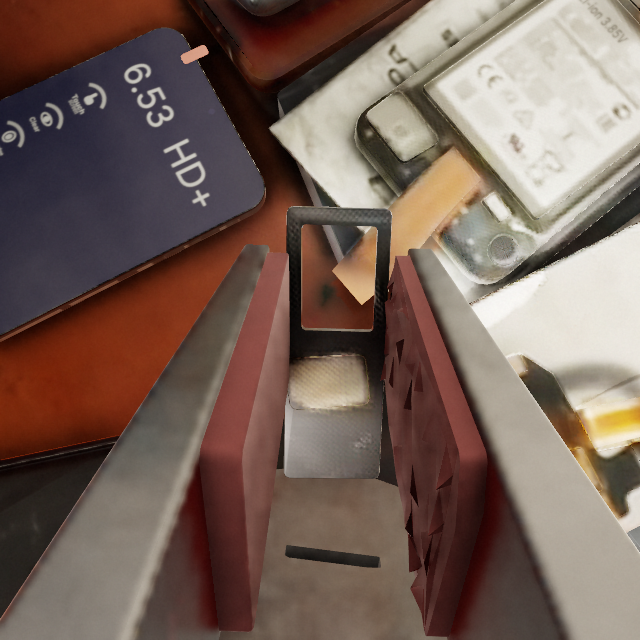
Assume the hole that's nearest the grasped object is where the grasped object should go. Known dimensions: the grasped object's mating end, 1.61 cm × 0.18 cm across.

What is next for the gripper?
Tilt the grasped object's rear end 6.2° right, pivoting on its leading end. Move the grasped object 2.3 mm right and 3.7 mm away from the camera. Then slide it straight in.
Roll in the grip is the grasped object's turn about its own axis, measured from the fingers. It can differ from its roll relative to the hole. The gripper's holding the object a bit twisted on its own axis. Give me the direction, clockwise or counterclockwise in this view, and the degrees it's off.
Clockwise, 2.2°
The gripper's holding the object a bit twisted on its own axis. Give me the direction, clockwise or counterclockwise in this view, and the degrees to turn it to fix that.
Counterclockwise, 2.2°
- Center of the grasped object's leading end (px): (331, 477)
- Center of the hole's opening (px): (332, 556)
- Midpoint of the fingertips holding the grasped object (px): (335, 317)
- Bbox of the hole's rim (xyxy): [284, 545, 380, 567]
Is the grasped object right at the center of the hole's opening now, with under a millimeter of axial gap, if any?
No
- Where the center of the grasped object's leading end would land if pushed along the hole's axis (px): (318, 568)
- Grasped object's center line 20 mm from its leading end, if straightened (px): (347, 365)
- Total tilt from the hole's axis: 6.2°
